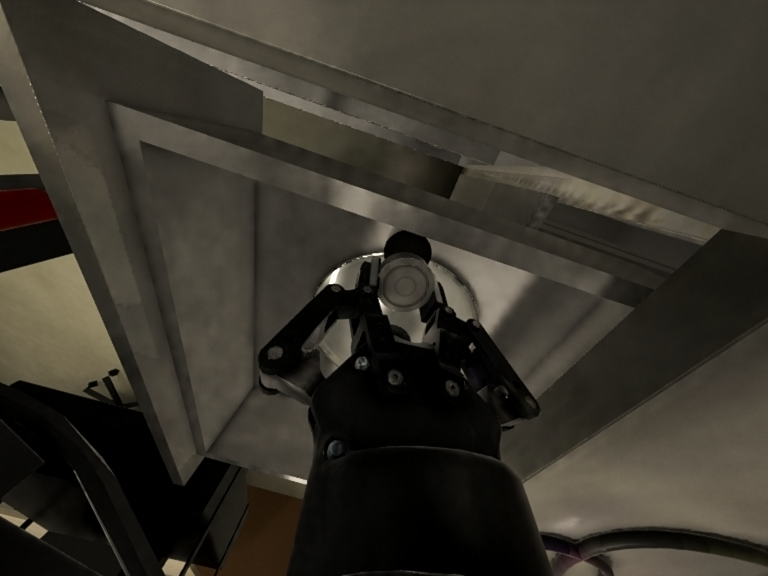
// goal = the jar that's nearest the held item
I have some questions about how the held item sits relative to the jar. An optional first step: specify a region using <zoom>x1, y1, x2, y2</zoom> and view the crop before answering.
<zoom>340, 220, 460, 340</zoom>
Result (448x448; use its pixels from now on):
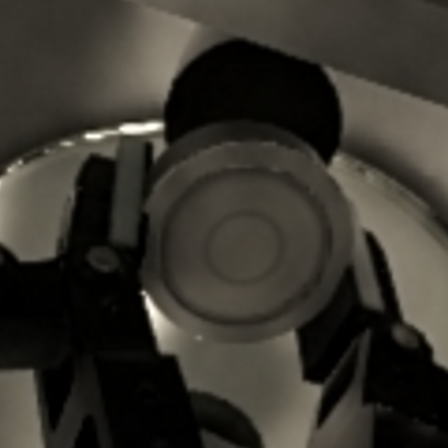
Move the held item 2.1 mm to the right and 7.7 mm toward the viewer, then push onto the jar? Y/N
No. Tilt the held item's back end 9° to the left and 4° away from the viewer, pivoting on its leading end. Then make that move, and push it straight on.
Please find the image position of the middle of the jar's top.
[251, 126]
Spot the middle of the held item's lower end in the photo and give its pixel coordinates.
[235, 221]
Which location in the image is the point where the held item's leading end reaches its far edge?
[229, 311]
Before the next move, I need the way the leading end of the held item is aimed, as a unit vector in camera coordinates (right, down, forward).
[-0.06, -0.43, 0.90]
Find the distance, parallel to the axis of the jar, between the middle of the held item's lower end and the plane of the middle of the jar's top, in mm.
32.7 mm
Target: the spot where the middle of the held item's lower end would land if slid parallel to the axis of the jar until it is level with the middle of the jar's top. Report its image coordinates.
[240, 157]
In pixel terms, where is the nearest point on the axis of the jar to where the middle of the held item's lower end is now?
[248, 186]
